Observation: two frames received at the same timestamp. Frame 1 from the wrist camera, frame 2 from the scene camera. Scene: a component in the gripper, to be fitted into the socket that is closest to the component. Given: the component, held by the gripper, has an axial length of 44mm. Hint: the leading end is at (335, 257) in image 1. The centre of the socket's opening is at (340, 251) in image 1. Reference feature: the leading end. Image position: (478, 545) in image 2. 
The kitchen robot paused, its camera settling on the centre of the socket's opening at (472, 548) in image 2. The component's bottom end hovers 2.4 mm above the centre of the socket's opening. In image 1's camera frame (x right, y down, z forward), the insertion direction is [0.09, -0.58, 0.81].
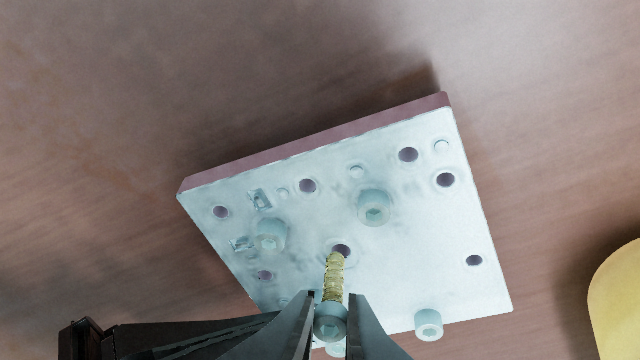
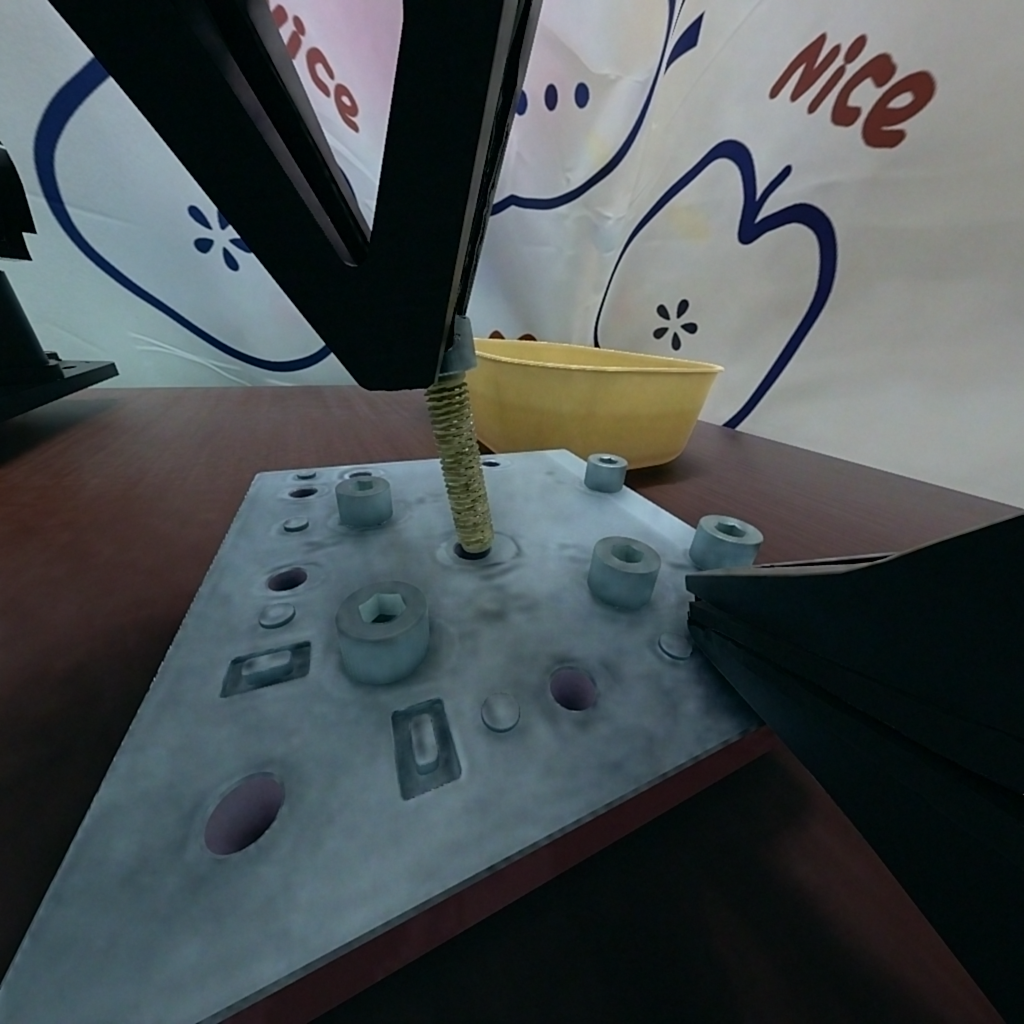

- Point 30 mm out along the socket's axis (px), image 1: (336, 308)
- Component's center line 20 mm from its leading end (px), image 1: (332, 287)
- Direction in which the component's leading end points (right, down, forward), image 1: [0.08, -0.42, 0.91]
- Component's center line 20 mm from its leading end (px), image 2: (460, 458)
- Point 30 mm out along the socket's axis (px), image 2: (474, 414)
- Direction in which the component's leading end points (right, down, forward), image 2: [0.13, 0.88, 0.45]
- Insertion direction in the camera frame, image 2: [-0.06, 0.88, 0.47]
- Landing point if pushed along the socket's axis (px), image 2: (478, 554)
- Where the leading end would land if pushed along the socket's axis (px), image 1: (335, 253)
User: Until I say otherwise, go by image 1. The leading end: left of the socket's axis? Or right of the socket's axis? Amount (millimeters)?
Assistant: 2.1 mm left
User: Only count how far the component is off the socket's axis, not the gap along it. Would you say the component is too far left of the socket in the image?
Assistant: Yes
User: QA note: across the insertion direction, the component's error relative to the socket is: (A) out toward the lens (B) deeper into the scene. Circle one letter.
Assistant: B
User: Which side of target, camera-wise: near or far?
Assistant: Far.
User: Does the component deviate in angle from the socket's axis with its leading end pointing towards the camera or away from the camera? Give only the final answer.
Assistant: Away
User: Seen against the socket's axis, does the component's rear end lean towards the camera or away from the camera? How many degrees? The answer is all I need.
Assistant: 11° towards
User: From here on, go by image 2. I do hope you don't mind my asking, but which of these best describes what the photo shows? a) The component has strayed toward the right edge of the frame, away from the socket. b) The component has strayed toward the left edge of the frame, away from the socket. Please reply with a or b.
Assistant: a
